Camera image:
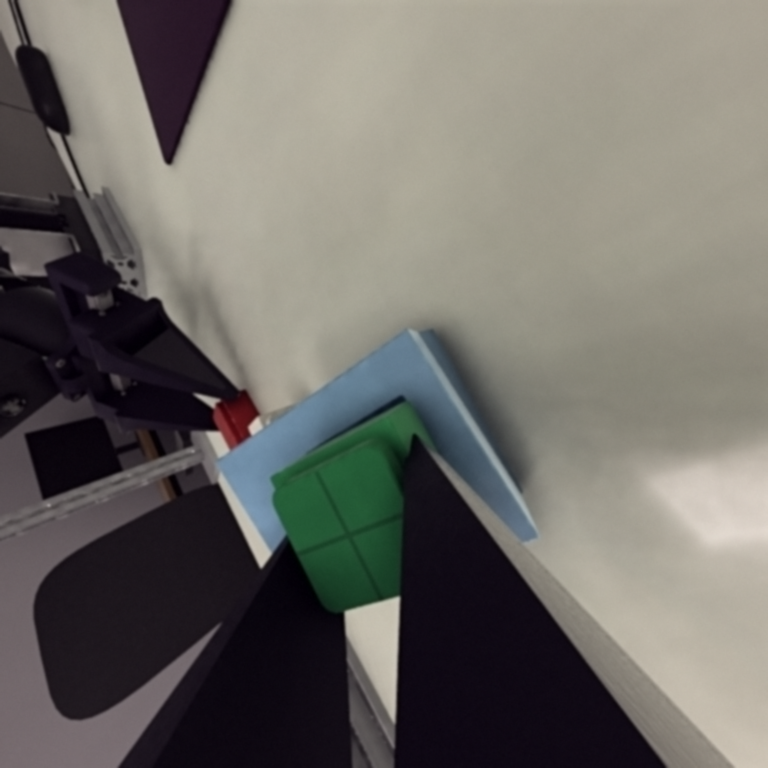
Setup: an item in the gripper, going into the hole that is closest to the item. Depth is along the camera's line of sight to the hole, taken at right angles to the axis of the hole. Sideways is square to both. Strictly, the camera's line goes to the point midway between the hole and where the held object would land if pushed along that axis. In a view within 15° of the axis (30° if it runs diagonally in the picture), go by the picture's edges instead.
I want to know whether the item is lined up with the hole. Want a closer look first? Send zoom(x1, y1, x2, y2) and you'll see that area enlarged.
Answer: zoom(240, 330, 520, 610)
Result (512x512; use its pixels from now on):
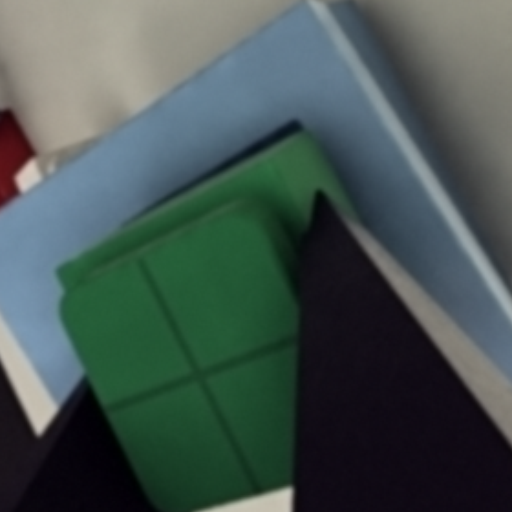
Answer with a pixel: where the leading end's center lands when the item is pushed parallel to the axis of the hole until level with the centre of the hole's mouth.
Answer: [270, 266]
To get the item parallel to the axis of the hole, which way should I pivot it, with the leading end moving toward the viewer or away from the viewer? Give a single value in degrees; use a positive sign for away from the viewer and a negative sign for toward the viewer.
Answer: -1
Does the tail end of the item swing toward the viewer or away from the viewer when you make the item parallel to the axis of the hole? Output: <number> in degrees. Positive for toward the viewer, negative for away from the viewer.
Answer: -1
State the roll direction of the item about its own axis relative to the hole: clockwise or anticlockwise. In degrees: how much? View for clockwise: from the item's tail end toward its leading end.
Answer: Clockwise, 3°
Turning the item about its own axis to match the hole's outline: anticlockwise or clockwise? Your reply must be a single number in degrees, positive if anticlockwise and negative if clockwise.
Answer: 3
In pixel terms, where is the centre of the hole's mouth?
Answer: [262, 273]
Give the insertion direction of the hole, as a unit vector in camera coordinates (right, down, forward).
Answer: [0.25, -0.14, 0.96]
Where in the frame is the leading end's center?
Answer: [268, 271]
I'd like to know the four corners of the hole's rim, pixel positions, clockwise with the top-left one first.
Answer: [117, 225], [296, 116], [430, 328], [233, 410]
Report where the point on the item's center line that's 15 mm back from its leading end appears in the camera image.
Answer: [231, 326]
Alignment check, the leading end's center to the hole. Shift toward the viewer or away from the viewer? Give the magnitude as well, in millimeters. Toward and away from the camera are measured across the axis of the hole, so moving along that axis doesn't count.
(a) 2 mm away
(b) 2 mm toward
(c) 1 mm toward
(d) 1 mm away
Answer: a
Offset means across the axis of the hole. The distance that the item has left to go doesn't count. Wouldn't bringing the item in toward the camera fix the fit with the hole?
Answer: No
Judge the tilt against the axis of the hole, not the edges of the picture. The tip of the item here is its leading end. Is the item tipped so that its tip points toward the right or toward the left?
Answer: Its tip points toward the right.
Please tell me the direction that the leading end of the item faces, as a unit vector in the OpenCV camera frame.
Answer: [0.29, -0.10, 0.95]
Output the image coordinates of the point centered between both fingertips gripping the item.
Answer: [237, 280]
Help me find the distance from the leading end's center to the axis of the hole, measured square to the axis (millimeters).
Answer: 2 mm
